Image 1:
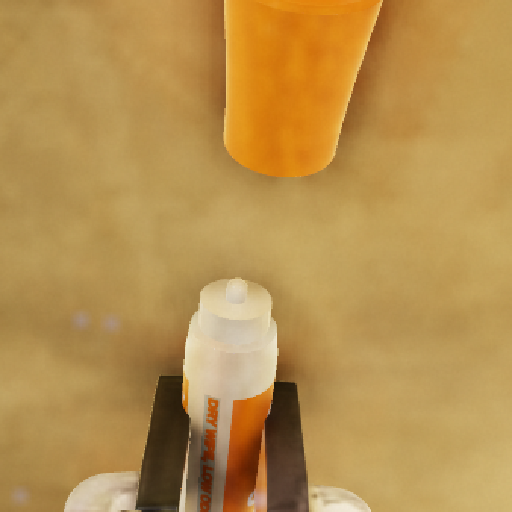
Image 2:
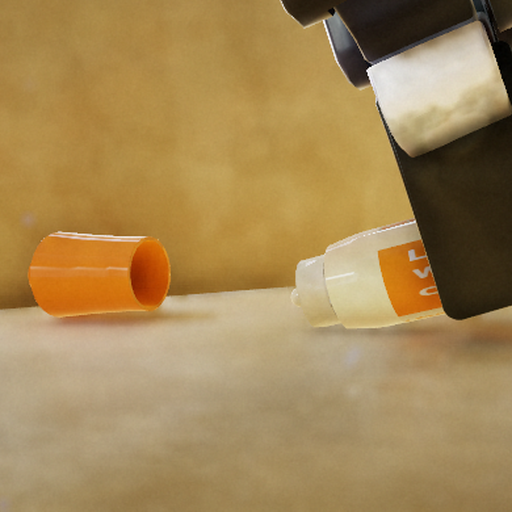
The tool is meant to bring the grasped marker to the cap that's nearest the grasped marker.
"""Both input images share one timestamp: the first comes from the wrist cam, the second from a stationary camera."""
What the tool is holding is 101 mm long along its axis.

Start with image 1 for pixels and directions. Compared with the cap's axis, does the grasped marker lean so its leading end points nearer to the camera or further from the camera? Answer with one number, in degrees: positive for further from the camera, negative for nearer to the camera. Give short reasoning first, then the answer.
Leading end at (237, 279)
50 mm back along its center line: (219, 478)
If it were straight, that would be at (218, 434)
The difference has a component of 47.1 px nearer to the camera
At about 4.19 px/mm, that's 47.1 / 4.19 = 11.2 mm
Its back end leans asin(11.2 / 50) = 13° that way, so its leading end points further from the camera
Answer: 13

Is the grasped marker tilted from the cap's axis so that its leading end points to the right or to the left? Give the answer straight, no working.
left

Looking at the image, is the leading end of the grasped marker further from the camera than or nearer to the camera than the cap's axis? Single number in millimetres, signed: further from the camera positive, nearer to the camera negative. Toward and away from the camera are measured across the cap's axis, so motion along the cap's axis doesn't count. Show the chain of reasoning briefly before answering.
Image 1: leading end at (237, 279), cap at (279, 142)
Image 2: leading end at (291, 298), cap at (150, 273)
Let g be the gap along the axis, d the offset away from image 1's camera, and s the offset to the right in image 1
s ≈ -3.5 mm
In image 1 it looks 24.3 mm out along the axis: 0.82 g - 0.58 d - 0.01 s = 24.3
In image 2 it looks 4.8 mm across the axis (down is positive): 0.99 d - 0.14 s = 4.8
Solving: g = 32.7 mm, d = 4.4 mm
Answer: 4.4

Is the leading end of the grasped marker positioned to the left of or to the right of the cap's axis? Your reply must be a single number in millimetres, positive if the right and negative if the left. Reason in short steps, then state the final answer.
Leading end at (237, 279), cap at (279, 142)
Gap along the axis ≈ 32.9 mm
Pushed straight in, it lands at (257, 120)
Its miss has a component of 25.0 px to the left
Scale that way ≈ 7.19 px/mm
Offset = 25.0 / 7.19 = 3.5 mm
Answer: -3.5

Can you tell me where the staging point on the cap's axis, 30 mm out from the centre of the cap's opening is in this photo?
(257, 289)

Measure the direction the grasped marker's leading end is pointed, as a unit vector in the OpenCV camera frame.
[0.08, -0.85, -0.52]

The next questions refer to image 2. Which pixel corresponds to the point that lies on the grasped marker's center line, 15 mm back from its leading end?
(367, 280)

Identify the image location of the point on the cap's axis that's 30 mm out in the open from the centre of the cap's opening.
(283, 272)

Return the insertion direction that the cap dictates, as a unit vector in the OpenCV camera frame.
[-0.92, 0.02, 0.39]

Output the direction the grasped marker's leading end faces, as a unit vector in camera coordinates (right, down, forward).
[-0.90, 0.25, 0.37]

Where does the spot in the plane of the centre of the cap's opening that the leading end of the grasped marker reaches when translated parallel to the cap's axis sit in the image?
(142, 297)

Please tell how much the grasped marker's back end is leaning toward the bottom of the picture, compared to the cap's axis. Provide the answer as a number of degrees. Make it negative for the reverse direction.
-13

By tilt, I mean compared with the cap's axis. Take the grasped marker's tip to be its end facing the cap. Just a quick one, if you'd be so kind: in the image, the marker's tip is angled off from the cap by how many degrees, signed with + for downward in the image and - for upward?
+13°
